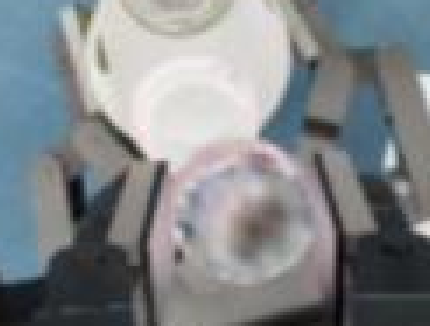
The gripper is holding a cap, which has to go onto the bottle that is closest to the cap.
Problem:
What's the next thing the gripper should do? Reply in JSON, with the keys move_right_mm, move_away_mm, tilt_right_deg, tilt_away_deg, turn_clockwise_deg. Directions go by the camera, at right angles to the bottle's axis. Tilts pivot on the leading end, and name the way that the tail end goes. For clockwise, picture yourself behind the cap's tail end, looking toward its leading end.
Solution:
{"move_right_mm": -9.1, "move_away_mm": -5.9, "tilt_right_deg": 1, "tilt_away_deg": -1, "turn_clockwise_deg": 0}

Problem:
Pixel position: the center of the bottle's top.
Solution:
[196, 128]

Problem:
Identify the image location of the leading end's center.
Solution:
[240, 203]

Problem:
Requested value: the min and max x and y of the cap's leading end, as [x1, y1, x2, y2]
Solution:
[170, 137, 311, 265]

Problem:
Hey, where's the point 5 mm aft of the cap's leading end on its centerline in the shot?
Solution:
[240, 214]

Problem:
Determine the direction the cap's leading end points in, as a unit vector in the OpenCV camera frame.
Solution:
[0.03, -0.20, 0.98]

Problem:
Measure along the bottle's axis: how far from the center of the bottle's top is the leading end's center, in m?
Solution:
Hard to tell from this far: probably 0.0210 to 0.0410 m. A closer look would settle it.

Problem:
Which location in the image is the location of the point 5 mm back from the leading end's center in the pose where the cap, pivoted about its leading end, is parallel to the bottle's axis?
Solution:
[241, 214]

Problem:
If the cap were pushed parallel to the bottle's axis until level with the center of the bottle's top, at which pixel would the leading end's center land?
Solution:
[236, 151]
